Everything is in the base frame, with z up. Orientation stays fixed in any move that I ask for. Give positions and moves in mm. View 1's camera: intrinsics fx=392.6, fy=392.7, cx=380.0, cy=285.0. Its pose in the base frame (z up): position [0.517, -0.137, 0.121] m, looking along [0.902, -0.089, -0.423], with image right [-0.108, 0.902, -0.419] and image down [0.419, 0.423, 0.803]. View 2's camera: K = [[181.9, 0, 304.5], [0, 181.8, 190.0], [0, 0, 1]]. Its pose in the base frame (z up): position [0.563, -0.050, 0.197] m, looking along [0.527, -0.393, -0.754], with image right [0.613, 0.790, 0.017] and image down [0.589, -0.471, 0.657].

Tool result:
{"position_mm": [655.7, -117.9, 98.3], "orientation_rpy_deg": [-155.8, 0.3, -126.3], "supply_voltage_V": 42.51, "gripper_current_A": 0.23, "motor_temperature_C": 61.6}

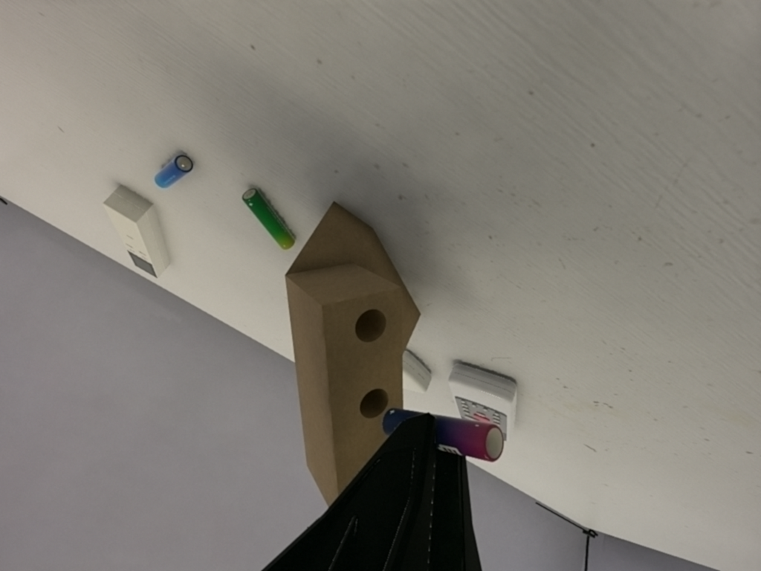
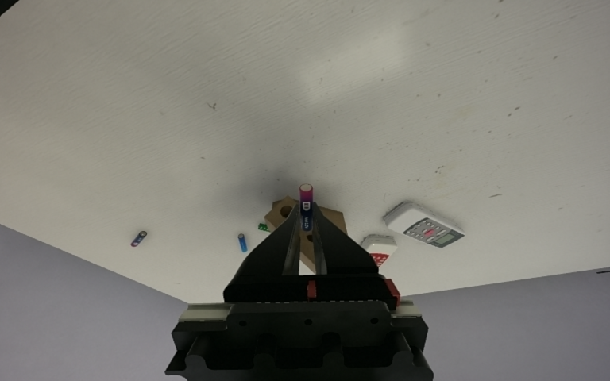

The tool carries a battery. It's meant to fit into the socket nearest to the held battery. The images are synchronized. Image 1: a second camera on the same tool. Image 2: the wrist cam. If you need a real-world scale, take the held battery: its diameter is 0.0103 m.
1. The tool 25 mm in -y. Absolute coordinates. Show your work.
Now at [655.7, -117.9, 98.3]
Move by [0.0, -25.0, 0.0]
x: 655.7 + 0.0 = 655.7
y: -117.9 - 25.0 = -142.9
z: 98.3 + 0.0 = 98.3
Final answer: [655.7, -142.9, 98.3]
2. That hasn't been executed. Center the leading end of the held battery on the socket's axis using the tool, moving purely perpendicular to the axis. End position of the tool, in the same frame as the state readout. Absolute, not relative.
[661.1, -112.3, 99.0]
